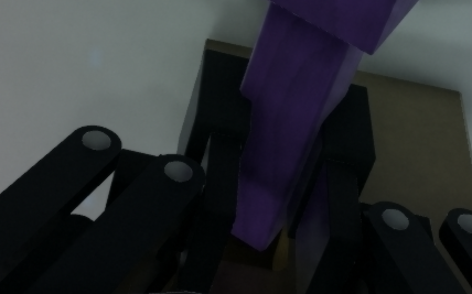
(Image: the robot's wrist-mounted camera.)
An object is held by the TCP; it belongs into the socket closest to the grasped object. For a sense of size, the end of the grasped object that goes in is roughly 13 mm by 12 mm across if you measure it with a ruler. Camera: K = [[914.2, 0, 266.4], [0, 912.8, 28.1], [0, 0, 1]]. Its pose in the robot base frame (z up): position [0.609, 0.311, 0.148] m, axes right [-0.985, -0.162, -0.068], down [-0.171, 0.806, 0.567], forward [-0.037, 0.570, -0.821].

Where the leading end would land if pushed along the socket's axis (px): (244, 223)
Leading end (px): (247, 212)
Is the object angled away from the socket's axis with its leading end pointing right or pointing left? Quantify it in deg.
Left, 3.6 degrees
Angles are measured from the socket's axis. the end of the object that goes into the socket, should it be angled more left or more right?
right
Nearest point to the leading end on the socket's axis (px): (247, 213)
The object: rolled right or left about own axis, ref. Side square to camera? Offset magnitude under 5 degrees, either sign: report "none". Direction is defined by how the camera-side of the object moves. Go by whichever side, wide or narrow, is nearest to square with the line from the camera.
Left
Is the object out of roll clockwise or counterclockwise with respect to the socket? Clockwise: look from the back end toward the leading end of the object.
Clockwise
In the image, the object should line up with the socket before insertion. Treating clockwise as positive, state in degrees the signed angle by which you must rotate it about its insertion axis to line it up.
-24.4°
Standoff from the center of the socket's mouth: 2.7 mm
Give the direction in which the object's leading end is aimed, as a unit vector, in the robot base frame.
[0.11, 0.99, 0.00]
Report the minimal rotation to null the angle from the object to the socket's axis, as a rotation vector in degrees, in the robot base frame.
[0, 0, 4]
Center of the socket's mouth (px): (243, 224)
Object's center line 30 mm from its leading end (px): (303, 67)
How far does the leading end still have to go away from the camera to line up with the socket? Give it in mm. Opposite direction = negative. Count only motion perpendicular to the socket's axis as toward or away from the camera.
-0.3
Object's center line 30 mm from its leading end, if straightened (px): (290, 64)
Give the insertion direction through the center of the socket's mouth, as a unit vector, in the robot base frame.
[0.05, 1.00, 0.00]
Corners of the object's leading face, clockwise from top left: (235, 170), (298, 208), (261, 257), (194, 215)
